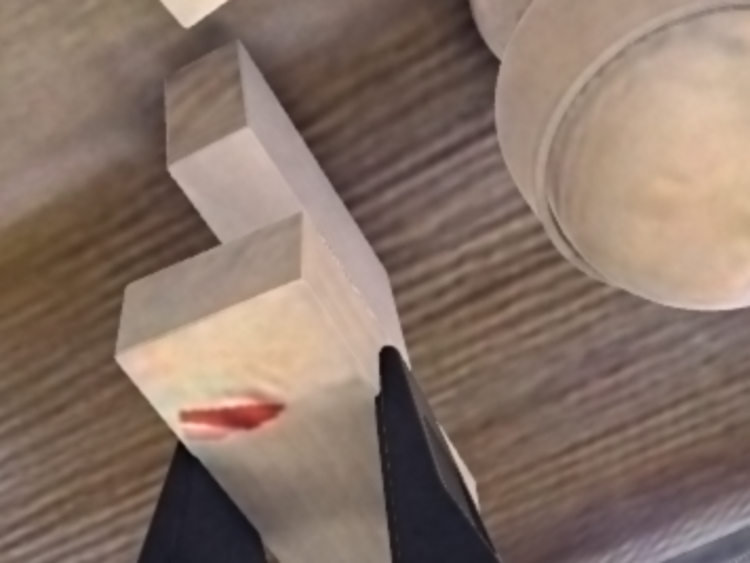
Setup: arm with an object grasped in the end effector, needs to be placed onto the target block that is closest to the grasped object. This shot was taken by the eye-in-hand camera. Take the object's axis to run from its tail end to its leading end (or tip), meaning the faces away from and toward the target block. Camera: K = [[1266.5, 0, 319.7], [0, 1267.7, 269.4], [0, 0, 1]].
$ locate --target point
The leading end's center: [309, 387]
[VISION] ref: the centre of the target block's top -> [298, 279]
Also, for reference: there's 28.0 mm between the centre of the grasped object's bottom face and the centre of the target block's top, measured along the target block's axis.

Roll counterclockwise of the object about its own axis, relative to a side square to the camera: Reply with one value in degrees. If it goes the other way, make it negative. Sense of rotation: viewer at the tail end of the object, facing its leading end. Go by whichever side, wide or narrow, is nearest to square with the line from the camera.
27
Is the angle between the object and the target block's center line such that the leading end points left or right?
right
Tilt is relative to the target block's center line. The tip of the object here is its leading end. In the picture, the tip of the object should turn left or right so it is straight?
left
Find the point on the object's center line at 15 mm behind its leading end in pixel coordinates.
[308, 464]
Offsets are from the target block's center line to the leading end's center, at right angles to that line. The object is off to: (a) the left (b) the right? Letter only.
a
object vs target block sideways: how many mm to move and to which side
0.7 mm, right
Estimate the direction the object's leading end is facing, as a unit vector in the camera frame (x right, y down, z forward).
[0.00, -0.64, 0.77]
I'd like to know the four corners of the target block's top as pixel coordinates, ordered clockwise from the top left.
[163, 170], [251, 125], [415, 373], [338, 407]
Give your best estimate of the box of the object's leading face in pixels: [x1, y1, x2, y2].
[117, 207, 476, 531]
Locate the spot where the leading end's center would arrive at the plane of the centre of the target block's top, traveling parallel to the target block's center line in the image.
[293, 271]
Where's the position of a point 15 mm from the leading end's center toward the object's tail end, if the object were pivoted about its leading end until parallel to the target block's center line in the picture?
[319, 461]
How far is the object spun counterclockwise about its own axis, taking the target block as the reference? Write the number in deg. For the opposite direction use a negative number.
-1
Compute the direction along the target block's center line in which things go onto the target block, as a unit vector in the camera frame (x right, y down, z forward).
[-0.10, -0.61, 0.78]
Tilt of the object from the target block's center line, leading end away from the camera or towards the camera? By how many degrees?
towards, 1 degree
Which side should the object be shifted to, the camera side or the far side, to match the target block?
The far side, 1.7 mm.
